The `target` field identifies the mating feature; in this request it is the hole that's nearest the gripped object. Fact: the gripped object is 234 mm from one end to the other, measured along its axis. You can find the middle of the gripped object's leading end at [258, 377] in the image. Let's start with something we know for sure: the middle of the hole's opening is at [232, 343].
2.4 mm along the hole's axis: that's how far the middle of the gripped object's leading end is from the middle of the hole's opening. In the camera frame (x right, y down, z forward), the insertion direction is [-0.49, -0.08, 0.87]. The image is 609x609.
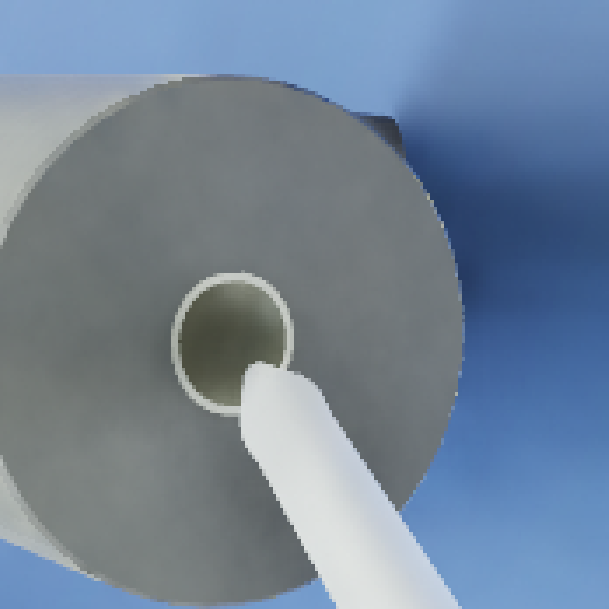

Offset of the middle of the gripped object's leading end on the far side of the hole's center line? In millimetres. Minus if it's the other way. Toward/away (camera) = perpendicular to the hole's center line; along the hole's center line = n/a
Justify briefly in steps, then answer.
Leading end at [258, 377], hole at [232, 343]
Gap along the axis ≈ 2.4 mm
Pushed straight in, it lands at [244, 373]
Its miss has a component of 17.4 px away from the camera
Scale that way ≈ 13.48 px/mm
Offset = 17.4 / 13.48 = 1.3 mm
Answer: 1.3
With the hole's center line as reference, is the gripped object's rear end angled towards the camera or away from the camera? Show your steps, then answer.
Leading end at [258, 377]
30 mm back along its center line: [333, 518]
If it were straight, that would be at [475, 427]
The difference has a component of 105.5 px towards the camera
At about 15.32 px/mm, that's 105.5 / 15.32 = 6.9 mm
Its rear end leans asin(6.9 / 30) = 13° that way, so its leading end points away from the camera
Answer: Towards
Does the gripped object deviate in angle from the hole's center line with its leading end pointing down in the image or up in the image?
Up
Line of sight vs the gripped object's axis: 18 degrees
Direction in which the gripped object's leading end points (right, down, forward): [-0.22, -0.25, 0.94]
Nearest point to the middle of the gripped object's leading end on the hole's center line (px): [247, 346]
